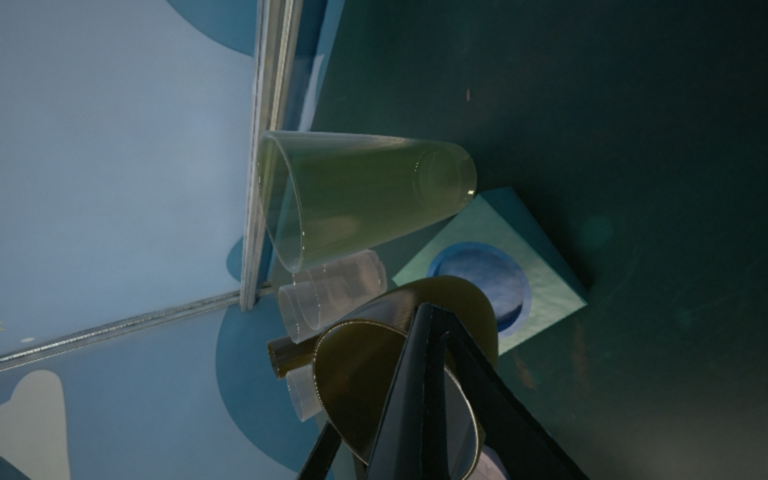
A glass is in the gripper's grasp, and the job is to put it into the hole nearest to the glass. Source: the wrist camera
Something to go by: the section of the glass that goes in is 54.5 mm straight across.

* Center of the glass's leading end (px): (453, 313)
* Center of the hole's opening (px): (474, 292)
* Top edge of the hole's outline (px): (477, 249)
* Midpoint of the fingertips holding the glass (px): (389, 364)
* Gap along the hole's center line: 27 mm
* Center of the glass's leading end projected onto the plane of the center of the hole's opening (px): (466, 295)
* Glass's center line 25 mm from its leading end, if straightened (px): (437, 333)
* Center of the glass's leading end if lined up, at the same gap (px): (461, 310)

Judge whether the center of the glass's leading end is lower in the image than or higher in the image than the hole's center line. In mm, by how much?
3 mm lower

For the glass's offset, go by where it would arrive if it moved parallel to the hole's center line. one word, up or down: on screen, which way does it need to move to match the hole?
up
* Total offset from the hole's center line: 6 mm
